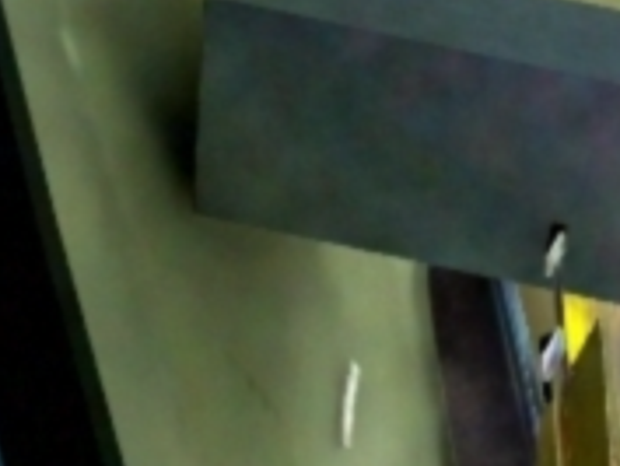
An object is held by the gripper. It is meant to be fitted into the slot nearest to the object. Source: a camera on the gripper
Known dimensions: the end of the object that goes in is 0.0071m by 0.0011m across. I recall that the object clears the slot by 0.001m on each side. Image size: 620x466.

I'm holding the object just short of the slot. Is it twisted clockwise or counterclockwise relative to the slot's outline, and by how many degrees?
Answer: Clockwise, 14 degrees.

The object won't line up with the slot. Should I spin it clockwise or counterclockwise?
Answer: Spin it 14° counterclockwise.

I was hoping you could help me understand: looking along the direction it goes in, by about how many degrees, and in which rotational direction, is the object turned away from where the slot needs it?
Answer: 14° clockwise

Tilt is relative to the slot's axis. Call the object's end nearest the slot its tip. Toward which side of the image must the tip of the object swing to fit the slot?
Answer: Right

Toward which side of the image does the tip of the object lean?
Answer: Left

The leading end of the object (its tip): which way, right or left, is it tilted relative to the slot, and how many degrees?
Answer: Left, 5°
